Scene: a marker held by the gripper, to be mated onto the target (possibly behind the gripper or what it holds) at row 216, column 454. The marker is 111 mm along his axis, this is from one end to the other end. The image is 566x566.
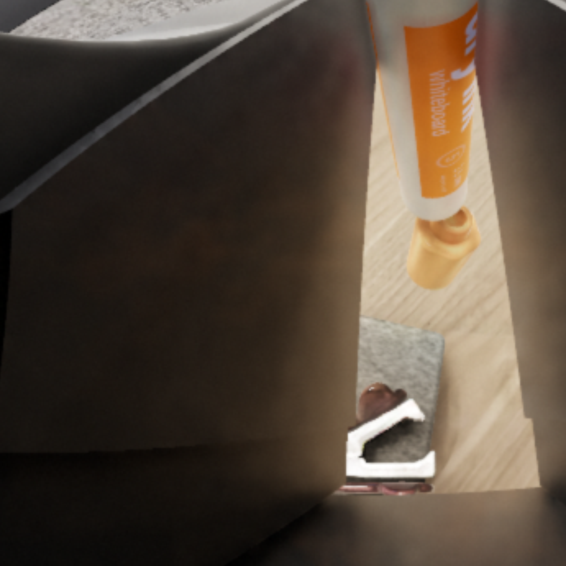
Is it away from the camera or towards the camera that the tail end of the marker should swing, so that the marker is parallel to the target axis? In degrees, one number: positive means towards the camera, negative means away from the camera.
-20
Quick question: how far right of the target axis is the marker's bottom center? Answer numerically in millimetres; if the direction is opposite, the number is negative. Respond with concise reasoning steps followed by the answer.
Bottom at (433, 190), target at (454, 216)
Gap along the axis ≈ 6.4 mm
Pushed straight on, it lands at (428, 204)
Its miss has a component of 29.2 px left
Scale that way ≈ 3.64 px/mm
Offset = 29.2 / 3.64 = 8.0 mm
Final answer: -8.0
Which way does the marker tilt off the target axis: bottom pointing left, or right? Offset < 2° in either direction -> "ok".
Right
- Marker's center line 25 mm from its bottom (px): (431, 148)
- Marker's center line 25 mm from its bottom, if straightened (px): (458, 126)
